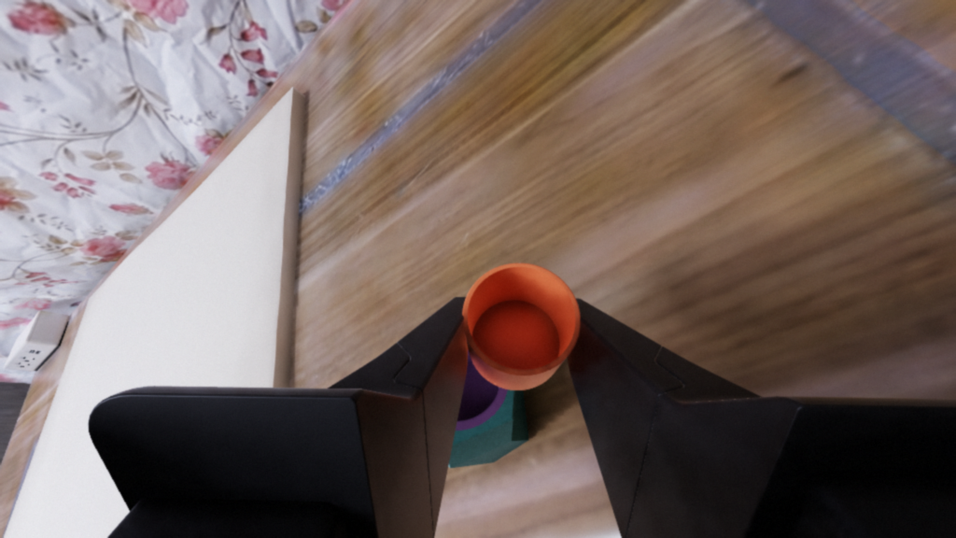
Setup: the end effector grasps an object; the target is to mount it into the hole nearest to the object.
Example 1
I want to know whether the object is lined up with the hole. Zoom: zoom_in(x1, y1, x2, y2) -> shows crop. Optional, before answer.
zoom_in(320, 200, 650, 530)
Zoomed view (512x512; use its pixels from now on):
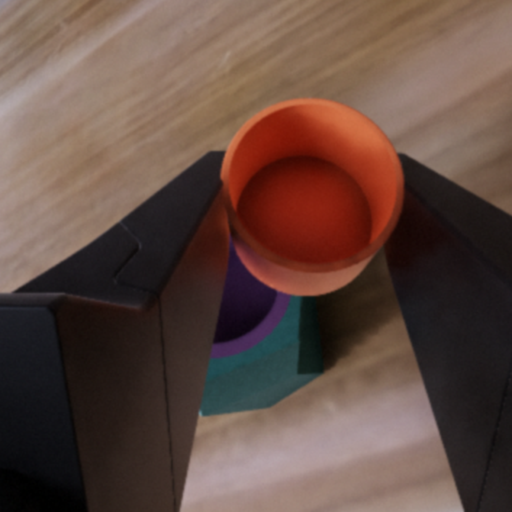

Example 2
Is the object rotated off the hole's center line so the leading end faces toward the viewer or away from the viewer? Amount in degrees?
Away, 17 degrees

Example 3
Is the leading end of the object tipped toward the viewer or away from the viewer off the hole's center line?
Away

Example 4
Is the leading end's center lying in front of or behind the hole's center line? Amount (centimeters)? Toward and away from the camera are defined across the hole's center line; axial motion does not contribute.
In front, 0.66 cm

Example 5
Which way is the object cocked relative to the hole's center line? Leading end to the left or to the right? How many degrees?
0 degrees

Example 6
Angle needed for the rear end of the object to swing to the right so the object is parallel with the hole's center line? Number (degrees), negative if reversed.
0
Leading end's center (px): [302, 221]
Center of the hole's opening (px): [213, 278]
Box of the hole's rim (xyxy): [147, 221, 279, 343]
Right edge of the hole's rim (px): [279, 274]
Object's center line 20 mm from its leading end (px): [309, 188]
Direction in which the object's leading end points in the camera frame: [0.03, 0.44, 0.90]
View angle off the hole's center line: 28 degrees

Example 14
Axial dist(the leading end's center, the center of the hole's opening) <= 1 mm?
No
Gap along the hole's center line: 3.41 cm
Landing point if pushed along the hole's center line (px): [297, 299]
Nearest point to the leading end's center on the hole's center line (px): [201, 198]
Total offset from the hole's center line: 2.09 cm
